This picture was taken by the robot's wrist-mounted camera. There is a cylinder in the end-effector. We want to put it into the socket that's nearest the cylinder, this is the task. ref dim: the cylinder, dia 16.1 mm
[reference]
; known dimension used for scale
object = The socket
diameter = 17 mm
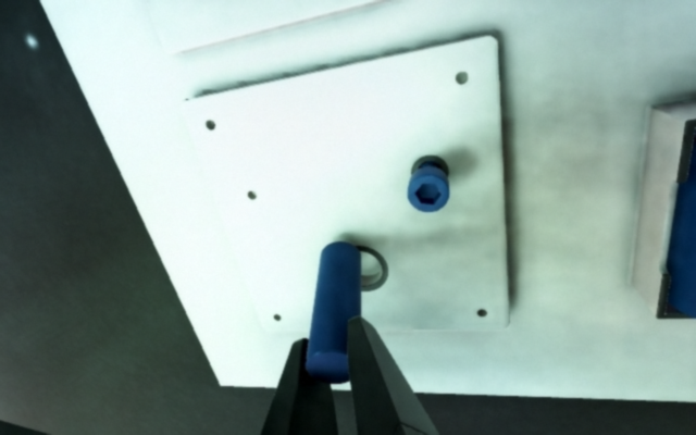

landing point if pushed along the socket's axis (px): (343, 250)

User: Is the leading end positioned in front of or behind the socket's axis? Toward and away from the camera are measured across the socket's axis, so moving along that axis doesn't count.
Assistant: in front
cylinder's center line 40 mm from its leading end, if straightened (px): (310, 327)
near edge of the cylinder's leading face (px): (346, 241)
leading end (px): (340, 256)

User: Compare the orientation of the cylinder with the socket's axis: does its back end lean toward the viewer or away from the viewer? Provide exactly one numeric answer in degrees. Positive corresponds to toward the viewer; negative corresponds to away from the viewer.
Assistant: -5

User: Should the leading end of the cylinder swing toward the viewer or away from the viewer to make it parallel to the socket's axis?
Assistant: away
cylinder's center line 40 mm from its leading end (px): (335, 342)
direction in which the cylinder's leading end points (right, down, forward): [0.03, -0.57, 0.82]

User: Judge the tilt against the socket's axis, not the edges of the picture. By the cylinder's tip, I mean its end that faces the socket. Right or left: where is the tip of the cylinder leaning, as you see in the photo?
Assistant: left

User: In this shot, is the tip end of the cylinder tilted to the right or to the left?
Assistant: It's tilted to the left.

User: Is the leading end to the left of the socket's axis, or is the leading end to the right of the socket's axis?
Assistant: left

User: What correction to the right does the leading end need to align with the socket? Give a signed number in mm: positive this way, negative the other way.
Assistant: 9.4
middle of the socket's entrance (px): (361, 269)
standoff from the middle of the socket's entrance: 4.7 mm
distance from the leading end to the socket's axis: 10.9 mm
